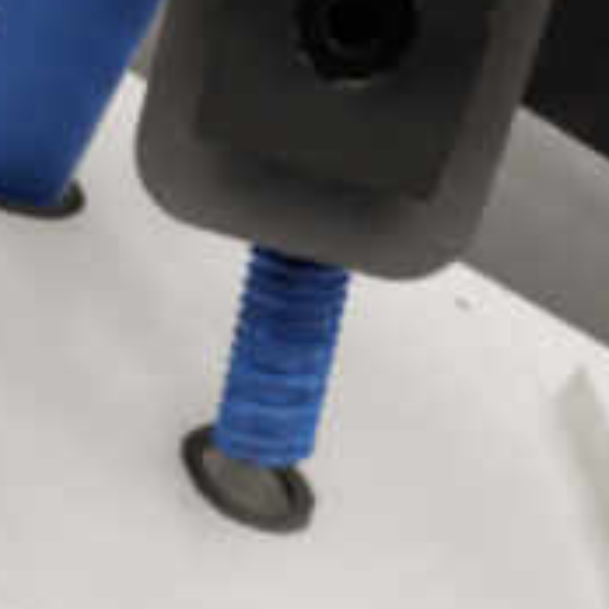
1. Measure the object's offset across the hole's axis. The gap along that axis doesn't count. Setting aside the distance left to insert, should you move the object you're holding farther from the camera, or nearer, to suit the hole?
Farther

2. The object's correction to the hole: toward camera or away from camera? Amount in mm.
Away from camera, 3 mm.

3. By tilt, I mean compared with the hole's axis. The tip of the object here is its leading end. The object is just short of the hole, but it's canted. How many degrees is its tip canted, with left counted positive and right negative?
-19°

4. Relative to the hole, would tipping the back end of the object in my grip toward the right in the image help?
Yes
